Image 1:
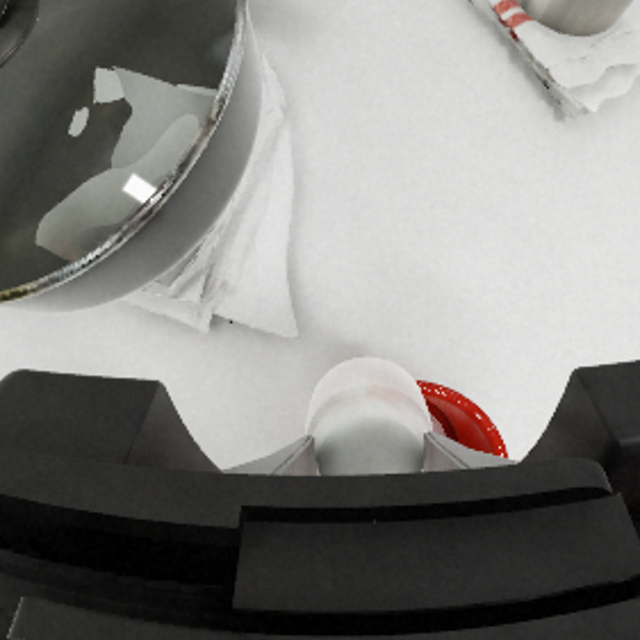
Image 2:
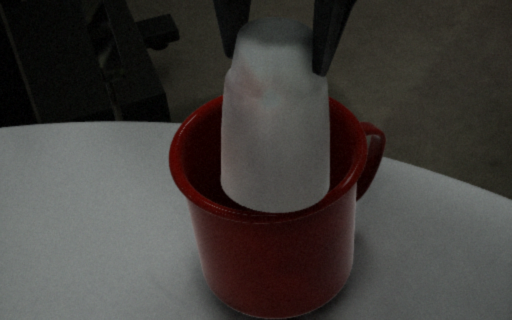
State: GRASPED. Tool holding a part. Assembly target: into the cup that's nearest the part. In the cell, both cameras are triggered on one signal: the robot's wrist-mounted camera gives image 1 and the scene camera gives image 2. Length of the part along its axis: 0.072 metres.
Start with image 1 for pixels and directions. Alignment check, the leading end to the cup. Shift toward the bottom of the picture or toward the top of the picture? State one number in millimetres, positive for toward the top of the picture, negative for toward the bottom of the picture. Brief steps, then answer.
Leading end at x=367, y=411, cup at x=408, y=485
Gap along the axis ≈ 13.3 mm
Pushed straight in, it lands at x=366, y=408
Its miss has a component of 76.9 px toward the top of the picture
Scale that way ≈ 2.29 px/mm
Offset = 76.9 / 2.29 = 33.6 mm
Final answer: -33.6
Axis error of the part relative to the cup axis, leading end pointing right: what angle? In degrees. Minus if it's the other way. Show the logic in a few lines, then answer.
Leading end at x=367, y=411
50 mm back along its center line: x=370, y=458
If it were straight, that would be at x=374, y=426
The difference has a component of 3.6 px left
At about 3.27 px/mm, that's 3.6 / 3.27 = 1.1 mm
Its rear end leans asin(1.1 / 50) = 1° that way, so its leading end points right
Final answer: 1
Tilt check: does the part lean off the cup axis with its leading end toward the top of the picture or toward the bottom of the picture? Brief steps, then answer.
Leading end at x=367, y=411
50 mm back along its center line: x=370, y=458
If it were straight, that would be at x=374, y=426
The difference has a component of 32.9 px toward the bottom of the picture
At about 3.14 px/mm, that's 32.9 / 3.14 = 10.5 mm
Its rear end leans asin(10.5 / 50) = 12° that way, so its leading end points toward the top of the picture
Final answer: Up
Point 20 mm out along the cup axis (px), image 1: x=413, y=495
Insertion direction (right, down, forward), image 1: [-0.06, 0.28, 0.96]
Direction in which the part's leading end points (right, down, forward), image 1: [-0.04, 0.08, 1.00]
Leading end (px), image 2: x=275, y=182
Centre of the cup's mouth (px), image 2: x=266, y=145
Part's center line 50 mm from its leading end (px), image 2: x=279, y=74
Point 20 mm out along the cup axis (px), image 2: x=263, y=112
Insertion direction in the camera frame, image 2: [0.08, 0.73, 0.68]
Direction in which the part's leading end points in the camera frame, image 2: [-0.02, 0.85, 0.53]
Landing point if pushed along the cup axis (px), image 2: x=276, y=204
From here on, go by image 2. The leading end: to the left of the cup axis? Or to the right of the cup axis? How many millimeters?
Right, 2.4 mm
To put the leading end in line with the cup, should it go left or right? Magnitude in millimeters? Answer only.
Left, 2.4 mm
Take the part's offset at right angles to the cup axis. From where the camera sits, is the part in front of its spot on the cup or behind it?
in front
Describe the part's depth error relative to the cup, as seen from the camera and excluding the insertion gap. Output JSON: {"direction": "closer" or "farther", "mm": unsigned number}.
{"direction": "closer", "mm": 37.9}
